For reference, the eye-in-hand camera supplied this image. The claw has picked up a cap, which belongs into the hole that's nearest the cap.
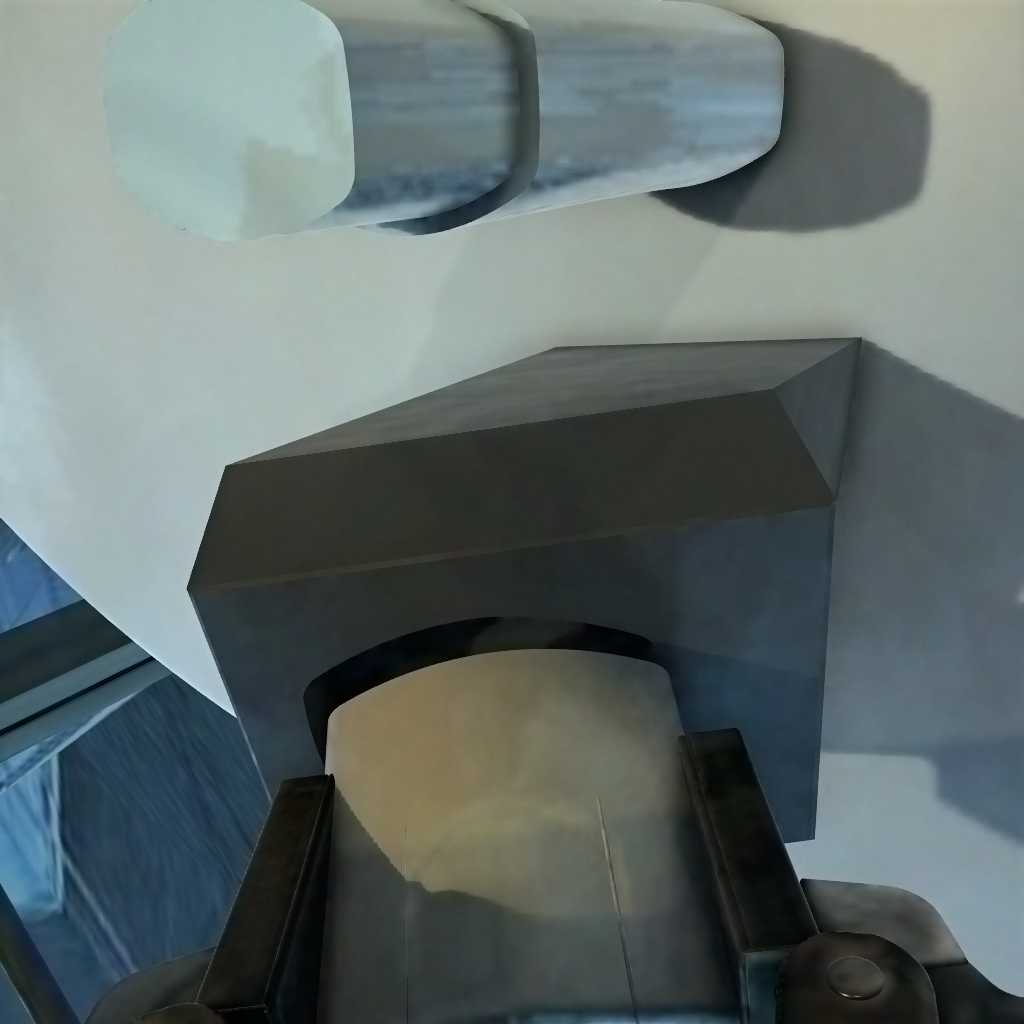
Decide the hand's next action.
Swing the cap's back end 5° closer to the camera, pivoting on its leading end. Move the cap 2.1 mm left. Then push it straight in.
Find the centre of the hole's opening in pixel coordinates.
x=487, y=713
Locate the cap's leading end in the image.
x=504, y=729
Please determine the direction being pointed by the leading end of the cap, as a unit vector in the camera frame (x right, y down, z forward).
[-0.07, -0.63, 0.78]
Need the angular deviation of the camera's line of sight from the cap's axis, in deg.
51
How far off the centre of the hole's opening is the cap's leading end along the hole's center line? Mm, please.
3.0 mm
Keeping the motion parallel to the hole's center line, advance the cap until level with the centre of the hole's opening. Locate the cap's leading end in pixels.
x=502, y=712
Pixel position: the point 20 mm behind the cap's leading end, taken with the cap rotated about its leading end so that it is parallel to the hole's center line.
x=513, y=855
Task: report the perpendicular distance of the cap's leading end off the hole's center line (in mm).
2.1
